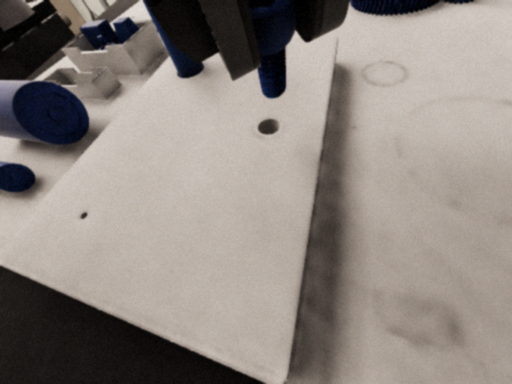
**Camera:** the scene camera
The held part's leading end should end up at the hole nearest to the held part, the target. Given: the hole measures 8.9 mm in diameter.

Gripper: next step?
Tilt the held part's back end 23 deg away from the viewer, pivoting on its lower end. Move the held part 3 mm to the left and 1 mm away from the viewer. Then slide it straight in.
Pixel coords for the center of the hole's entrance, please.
(268, 126)
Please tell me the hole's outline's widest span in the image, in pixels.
22 px
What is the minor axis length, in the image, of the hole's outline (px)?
15 px
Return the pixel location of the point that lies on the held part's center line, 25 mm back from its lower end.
(264, 8)
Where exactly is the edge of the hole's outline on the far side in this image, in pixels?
(268, 119)
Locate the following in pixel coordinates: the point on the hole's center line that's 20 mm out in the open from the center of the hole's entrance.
(262, 77)
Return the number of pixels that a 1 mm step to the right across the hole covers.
2.4
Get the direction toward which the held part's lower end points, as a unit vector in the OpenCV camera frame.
[0.17, 0.12, 0.98]
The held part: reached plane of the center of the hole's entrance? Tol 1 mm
no
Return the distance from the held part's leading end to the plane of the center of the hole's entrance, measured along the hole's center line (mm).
16 mm
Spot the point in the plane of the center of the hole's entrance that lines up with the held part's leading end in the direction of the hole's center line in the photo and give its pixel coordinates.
(277, 126)
